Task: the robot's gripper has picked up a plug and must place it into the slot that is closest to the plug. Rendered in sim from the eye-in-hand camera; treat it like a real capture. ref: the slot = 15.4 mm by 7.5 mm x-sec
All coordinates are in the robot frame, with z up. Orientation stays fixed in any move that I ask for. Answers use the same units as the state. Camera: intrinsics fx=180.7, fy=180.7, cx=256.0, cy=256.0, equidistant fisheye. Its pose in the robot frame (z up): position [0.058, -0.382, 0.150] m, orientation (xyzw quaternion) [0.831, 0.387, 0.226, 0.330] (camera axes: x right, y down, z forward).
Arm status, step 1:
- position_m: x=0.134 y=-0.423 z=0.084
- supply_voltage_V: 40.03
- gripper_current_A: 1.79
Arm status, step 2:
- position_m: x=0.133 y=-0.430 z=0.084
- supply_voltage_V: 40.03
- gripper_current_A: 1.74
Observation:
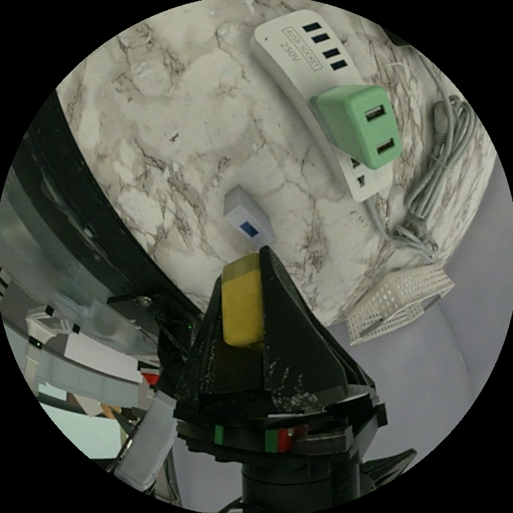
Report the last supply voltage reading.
40.03 V

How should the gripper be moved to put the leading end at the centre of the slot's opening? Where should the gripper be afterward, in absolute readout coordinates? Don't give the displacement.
x=0.132 y=-0.428 z=0.057

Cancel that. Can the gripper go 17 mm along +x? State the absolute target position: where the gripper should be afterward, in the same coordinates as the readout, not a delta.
x=0.150 y=-0.430 z=0.084

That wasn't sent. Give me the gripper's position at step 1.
x=0.134 y=-0.423 z=0.084
